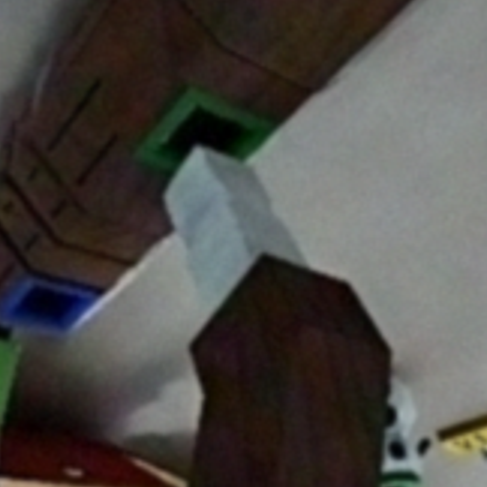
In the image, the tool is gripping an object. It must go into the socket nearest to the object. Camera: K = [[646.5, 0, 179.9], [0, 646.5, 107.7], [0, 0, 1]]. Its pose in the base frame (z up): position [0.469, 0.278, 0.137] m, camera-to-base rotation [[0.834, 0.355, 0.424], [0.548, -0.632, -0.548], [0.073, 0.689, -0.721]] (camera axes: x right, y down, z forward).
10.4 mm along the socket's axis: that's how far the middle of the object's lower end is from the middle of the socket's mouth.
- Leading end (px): x=202, y=170
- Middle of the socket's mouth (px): x=205, y=142
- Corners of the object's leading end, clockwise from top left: x=195, y=139, x=239, y=158, x=209, y=199, x=165, y=182
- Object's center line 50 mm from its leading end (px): x=316, y=418
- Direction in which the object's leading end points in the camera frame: [-0.24, -0.50, 0.84]
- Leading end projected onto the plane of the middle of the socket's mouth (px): x=197, y=129
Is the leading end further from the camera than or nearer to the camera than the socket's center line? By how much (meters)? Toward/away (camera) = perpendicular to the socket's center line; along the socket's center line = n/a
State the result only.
Nearer, 0.0038 m
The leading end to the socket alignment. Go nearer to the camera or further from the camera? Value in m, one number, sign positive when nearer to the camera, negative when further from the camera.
-0.0038
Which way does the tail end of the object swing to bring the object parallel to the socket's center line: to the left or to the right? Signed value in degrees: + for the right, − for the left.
-10.9
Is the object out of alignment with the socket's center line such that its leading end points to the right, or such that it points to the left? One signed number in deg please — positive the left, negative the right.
10.9
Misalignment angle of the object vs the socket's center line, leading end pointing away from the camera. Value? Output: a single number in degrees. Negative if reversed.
11.7
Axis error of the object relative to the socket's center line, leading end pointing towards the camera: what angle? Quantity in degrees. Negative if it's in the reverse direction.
-11.7
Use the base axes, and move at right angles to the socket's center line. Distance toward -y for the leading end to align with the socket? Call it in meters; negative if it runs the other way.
0.0022
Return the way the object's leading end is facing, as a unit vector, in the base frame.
[-0.02, -0.27, -0.96]
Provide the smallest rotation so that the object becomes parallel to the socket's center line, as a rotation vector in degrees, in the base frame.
[16, -1, 0]
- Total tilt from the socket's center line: 15.9 degrees
